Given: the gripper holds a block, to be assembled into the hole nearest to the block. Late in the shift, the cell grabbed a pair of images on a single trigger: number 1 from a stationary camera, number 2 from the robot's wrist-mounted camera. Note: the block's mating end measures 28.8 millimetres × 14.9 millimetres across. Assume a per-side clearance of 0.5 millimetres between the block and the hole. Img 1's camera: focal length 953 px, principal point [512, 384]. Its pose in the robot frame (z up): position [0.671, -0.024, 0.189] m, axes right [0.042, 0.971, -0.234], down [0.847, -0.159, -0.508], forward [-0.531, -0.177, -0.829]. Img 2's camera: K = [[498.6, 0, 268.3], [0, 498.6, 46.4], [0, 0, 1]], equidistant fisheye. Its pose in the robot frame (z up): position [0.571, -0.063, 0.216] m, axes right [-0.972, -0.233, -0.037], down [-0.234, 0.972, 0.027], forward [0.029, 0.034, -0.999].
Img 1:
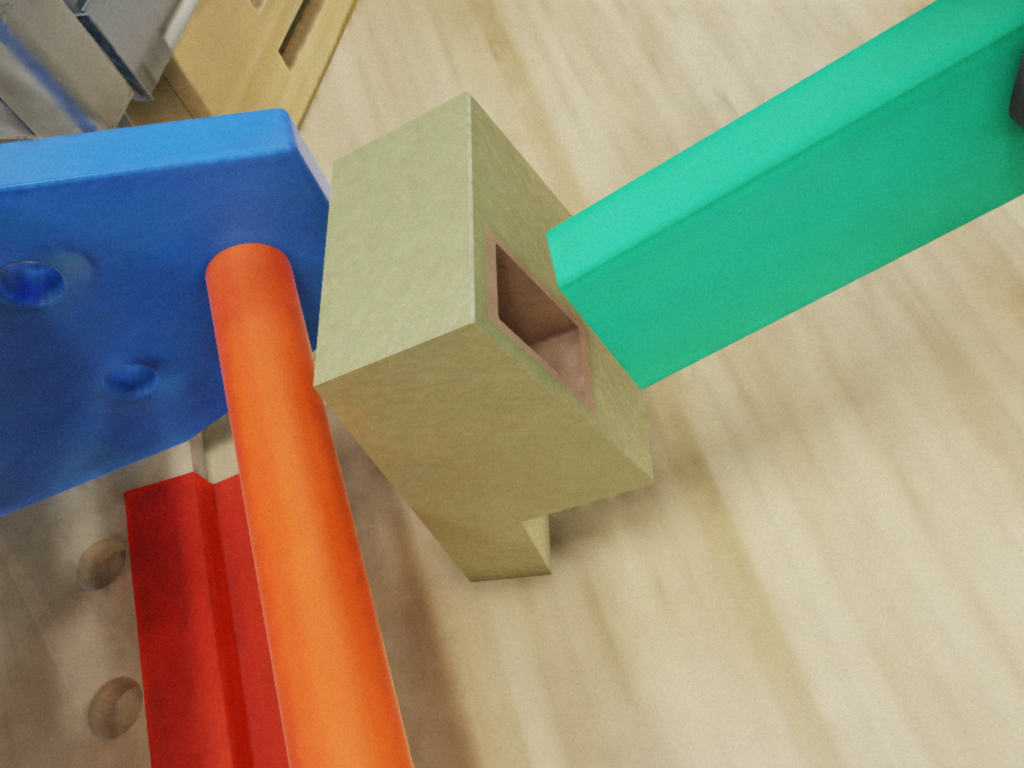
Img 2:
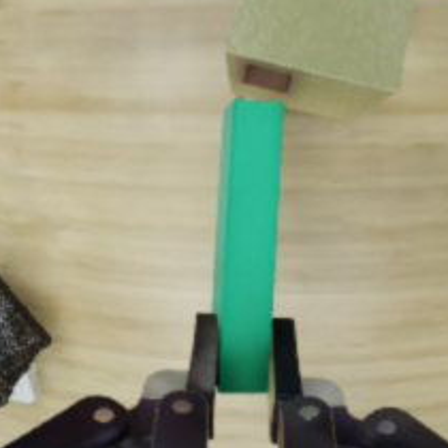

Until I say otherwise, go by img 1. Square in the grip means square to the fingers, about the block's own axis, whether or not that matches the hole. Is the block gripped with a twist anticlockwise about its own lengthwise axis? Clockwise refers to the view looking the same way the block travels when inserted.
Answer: no
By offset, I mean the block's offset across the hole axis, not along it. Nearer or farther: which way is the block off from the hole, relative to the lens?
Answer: Nearer
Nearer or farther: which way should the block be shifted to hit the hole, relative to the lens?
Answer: Farther
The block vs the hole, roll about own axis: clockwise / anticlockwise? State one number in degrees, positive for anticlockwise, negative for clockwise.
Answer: -9
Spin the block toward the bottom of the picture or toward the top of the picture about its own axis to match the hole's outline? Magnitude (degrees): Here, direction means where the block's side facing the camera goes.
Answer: down, 9°
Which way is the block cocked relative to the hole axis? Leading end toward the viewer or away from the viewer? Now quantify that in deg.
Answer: toward, 7°
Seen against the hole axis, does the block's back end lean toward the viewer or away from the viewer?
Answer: away
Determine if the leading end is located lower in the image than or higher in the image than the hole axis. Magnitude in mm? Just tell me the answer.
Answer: lower, 1.6 mm
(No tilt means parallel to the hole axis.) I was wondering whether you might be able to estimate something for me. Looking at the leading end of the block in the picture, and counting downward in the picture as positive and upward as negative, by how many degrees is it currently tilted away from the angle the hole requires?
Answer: +8°
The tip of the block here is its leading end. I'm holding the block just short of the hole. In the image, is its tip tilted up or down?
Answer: Down
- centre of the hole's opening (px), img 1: [542, 323]
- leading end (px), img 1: [593, 313]
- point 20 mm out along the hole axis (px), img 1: [646, 283]
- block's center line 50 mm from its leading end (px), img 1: [877, 158]
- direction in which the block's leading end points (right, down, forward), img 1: [-0.84, 0.45, 0.31]
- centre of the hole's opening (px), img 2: [265, 78]
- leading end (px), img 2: [251, 106]
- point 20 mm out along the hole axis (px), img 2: [251, 138]
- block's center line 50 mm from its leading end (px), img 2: [242, 262]
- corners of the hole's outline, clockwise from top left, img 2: [241, 61], [293, 74], [285, 92], [242, 82]
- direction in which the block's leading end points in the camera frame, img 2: [0.05, -0.96, 0.26]
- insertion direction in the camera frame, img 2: [0.23, -0.93, 0.28]
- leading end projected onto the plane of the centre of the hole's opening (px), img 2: [258, 76]
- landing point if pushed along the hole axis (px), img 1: [541, 333]
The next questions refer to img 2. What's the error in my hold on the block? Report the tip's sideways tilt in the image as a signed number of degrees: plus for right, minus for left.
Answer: -10°
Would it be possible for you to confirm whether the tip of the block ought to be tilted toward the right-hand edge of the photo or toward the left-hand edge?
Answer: It ought to be tilted toward the right-hand edge.
